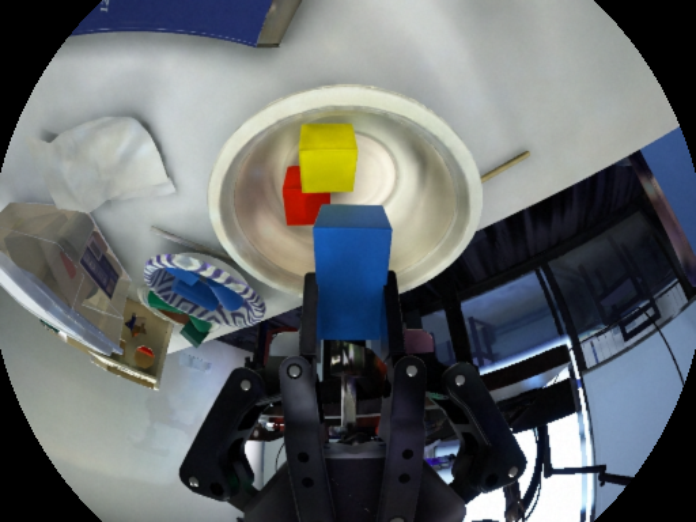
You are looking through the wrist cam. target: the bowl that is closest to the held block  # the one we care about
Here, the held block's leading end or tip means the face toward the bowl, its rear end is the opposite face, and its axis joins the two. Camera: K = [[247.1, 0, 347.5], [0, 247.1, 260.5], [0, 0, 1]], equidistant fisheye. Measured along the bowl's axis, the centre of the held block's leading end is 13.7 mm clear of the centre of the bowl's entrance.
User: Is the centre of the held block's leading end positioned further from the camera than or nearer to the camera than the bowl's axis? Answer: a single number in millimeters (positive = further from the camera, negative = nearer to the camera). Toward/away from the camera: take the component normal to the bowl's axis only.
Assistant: 5.0

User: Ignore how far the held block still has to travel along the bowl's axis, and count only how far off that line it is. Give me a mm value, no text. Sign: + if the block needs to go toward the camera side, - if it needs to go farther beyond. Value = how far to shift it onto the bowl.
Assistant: 5.0

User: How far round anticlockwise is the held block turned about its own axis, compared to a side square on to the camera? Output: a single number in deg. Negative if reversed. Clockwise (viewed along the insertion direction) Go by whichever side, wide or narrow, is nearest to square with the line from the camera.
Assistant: -1.2

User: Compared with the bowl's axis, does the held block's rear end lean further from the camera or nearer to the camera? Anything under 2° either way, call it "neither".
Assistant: Nearer

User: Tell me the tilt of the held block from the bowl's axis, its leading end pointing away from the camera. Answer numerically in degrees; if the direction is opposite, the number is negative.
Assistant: 22.0
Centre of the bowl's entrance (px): (344, 233)
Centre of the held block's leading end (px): (351, 259)
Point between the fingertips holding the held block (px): (350, 280)
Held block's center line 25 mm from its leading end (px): (351, 287)
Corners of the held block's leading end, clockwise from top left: (321, 203), (383, 204), (375, 303), (325, 302)
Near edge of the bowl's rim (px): (340, 105)
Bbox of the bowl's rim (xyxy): [220, 106, 468, 297]
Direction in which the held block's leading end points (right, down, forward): [0.01, -0.50, 0.87]
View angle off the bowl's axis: 45.6°
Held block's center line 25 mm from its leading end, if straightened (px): (352, 300)
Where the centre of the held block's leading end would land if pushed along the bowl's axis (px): (350, 240)
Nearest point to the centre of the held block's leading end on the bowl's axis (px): (344, 253)
